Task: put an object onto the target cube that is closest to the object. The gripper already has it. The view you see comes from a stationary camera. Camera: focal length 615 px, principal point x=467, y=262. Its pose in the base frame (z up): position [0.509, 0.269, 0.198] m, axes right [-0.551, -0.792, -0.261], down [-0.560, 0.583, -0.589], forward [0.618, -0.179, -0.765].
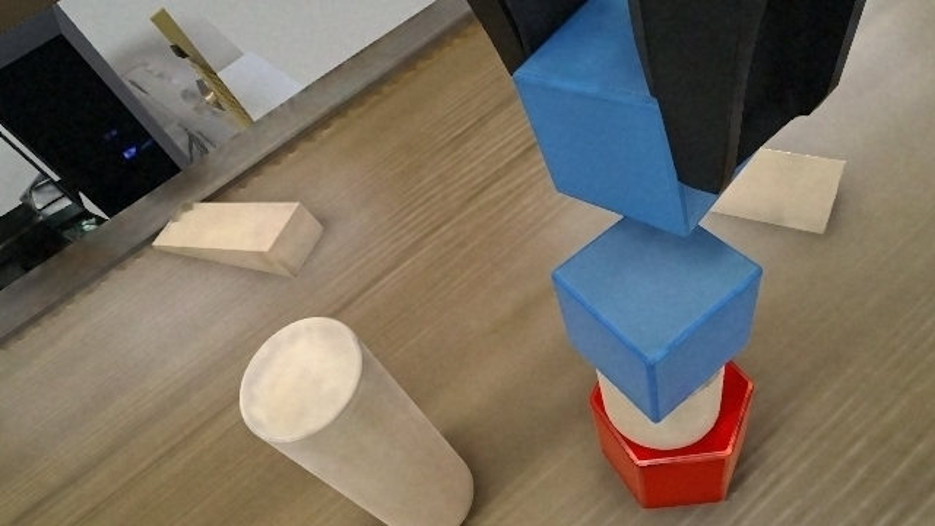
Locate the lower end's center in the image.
x=662, y=160
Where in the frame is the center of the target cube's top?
x=651, y=270
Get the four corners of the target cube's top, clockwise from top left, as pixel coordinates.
x=546, y=273, x=653, y=191, x=768, y=268, x=649, y=366
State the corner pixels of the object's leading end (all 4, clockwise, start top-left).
x=641, y=96, x=781, y=124, x=688, y=242, x=553, y=193
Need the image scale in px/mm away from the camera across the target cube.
4.3
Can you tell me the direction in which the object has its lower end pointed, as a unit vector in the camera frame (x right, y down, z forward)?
[0.37, 0.61, 0.70]
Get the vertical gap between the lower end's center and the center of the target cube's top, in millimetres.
12
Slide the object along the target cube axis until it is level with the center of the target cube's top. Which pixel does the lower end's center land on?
x=663, y=203
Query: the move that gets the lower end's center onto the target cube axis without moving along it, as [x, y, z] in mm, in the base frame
[-10.3, 13.5, 0.0]
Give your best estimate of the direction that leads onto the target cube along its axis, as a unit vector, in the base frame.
[0.00, 0.00, -1.00]
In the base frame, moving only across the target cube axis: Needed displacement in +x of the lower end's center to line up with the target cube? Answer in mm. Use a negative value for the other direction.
-10
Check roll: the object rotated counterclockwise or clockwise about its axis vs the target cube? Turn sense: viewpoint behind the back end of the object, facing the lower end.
counterclockwise
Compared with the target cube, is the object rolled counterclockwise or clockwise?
counterclockwise
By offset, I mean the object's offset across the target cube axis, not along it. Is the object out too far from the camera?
Yes
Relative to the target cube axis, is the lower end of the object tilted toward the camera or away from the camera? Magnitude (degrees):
3° toward
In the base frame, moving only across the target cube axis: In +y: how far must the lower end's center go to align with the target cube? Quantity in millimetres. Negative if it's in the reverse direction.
14
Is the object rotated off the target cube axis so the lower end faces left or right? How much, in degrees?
7° right
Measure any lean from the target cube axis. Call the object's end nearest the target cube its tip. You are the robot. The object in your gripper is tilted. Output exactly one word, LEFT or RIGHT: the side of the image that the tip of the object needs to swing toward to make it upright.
LEFT
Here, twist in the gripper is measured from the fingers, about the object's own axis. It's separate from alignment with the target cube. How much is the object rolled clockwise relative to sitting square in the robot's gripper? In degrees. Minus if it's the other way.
-11
